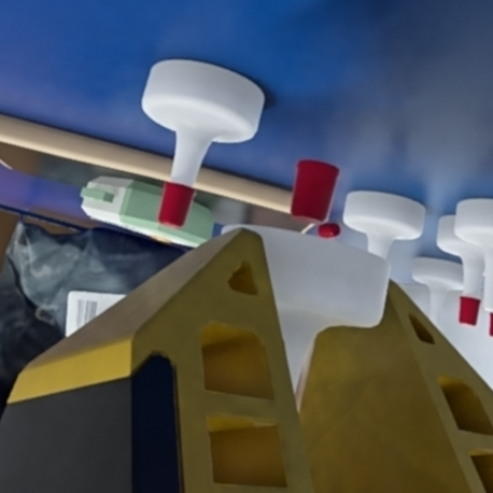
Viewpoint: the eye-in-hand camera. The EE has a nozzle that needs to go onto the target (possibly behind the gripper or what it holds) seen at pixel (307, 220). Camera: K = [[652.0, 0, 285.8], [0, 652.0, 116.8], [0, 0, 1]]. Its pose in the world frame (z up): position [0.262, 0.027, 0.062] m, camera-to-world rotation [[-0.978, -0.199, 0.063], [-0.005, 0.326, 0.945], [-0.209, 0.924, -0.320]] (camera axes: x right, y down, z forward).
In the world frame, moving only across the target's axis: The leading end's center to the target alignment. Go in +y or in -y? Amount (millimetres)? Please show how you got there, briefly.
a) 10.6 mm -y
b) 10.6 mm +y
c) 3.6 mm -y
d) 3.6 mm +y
Move right ≈ -0.6 mm, along [-1.00, 0.00, 0.00]
Move away from the camera ≈ -3.6 mm, along [0.00, 1.00, 0.00]
y: -0.6 × 0.0 + -3.6 × 1.0 = -3.6 mm
Answer: c

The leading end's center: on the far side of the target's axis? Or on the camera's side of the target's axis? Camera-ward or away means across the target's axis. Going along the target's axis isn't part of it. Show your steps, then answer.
Leading end at [305, 247], target at [307, 220]
Gap along the axis ≈ 4.4 mm
Pushed straight on, it lands at [310, 224]
Its miss has a component of 3.4 px away from the camera
Scale that way ≈ 0.94 px/mm
Offset = 3.4 / 0.94 = 3.6 mm
Answer: Far side

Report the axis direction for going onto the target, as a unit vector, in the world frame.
[0.00, 0.00, -1.00]

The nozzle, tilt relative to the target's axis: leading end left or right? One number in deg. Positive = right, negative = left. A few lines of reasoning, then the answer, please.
Leading end at [305, 247]
10 mm back along its center line: [294, 301]
If it were straight, that would be at [294, 301]
The difference has a component of 0.4 px left
At about 5.46 px/mm, that's 0.4 / 5.46 = 0.1 mm
Its rear end leans asin(0.1 / 10) = 1° that way, so its leading end points right
Answer: +1

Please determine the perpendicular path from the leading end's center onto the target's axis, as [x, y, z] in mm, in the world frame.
[0.6, -3.6, 0.0]

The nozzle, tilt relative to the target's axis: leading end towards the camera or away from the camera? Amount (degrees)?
0 degrees

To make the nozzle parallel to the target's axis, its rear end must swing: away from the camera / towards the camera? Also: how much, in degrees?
0 degrees
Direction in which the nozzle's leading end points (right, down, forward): [0.22, -0.92, 0.32]
